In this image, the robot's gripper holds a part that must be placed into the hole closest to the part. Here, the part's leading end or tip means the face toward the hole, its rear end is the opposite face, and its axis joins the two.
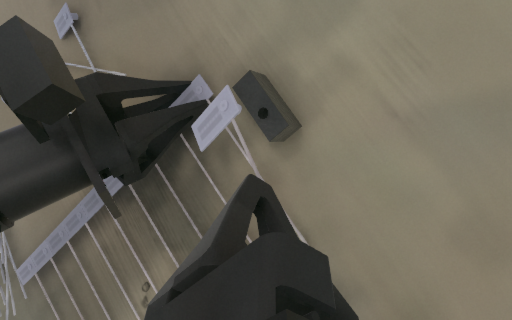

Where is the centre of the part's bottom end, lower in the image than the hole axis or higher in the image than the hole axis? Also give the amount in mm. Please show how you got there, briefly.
Leading end at (238, 109), hole at (263, 113)
Gap along the axis ≈ 33.2 mm
Pushed straight in, it lands at (263, 112)
Its miss has a component of 0.5 px toward the top of the picture
Scale that way ≈ 1.48 px/mm
Offset = 0.5 / 1.48 = 0.3 mm
Final answer: higher, 0.3 mm
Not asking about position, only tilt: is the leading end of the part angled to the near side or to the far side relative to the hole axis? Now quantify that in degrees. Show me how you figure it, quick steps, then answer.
Leading end at (238, 109)
10 mm back along its center line: (225, 106)
If it were straight, that would be at (229, 108)
The difference has a component of 3.9 px to the far side
At about 1.45 px/mm, that's 3.9 / 1.45 = 2.7 mm
Its rear end leans asin(2.7 / 10) = 16° that way, so its leading end points to the near side
Final answer: near side, 16 deg
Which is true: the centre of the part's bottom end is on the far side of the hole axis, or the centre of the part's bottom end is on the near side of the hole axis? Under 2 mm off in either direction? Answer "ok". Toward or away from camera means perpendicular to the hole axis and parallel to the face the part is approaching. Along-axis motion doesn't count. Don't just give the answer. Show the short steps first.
Leading end at (238, 109), hole at (263, 113)
Gap along the axis ≈ 33.2 mm
Pushed straight in, it lands at (263, 112)
Its miss has a component of 0.1 px to the near side
Scale that way ≈ 1.3 px/mm
Offset = 0.1 / 1.3 = 0.1 mm
Final answer: ok
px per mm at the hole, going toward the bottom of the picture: 1.5
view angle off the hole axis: 27 deg
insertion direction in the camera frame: [0.47, -0.06, 0.88]
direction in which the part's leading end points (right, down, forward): [0.67, 0.09, 0.73]
